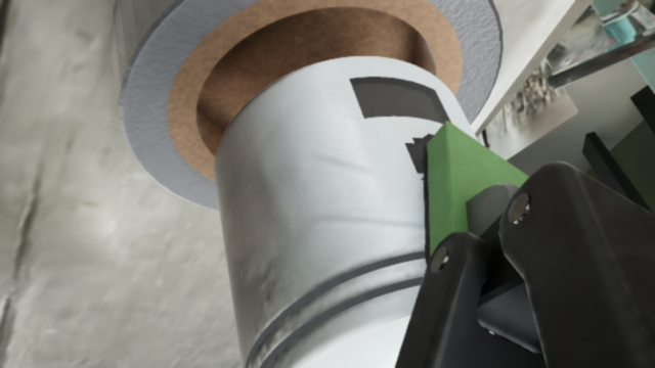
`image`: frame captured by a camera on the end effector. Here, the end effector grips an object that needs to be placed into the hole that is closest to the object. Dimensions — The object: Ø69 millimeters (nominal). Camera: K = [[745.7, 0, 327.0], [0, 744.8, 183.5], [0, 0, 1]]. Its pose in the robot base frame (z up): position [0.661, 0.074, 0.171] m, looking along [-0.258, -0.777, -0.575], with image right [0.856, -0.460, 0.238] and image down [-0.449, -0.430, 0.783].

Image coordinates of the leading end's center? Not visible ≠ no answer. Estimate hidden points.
(342, 162)
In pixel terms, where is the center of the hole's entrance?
(319, 104)
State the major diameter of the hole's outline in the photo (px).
246
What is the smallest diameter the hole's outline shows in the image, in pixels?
163
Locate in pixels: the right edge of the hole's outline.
(435, 66)
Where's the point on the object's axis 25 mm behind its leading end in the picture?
(364, 230)
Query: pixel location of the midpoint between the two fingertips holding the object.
(382, 253)
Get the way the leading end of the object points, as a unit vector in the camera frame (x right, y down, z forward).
[-0.20, -0.70, 0.69]
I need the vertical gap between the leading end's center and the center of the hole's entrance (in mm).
21.8
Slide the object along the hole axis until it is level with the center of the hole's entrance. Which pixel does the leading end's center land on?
(323, 104)
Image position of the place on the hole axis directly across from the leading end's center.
(337, 162)
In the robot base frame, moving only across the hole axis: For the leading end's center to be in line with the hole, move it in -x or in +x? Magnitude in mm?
1.0 mm -x
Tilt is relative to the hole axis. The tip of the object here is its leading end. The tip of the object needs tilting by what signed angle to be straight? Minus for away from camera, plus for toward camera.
+8°
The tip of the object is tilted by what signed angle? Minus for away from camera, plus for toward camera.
-8°
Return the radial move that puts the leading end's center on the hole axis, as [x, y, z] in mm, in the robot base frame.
[-1.0, 0.9, 0.0]
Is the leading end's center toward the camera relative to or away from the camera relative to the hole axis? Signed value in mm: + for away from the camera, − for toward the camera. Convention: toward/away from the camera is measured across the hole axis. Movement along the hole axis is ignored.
0.5
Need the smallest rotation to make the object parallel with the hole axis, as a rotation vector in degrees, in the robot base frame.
[8, -2, 0]
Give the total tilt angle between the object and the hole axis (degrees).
8
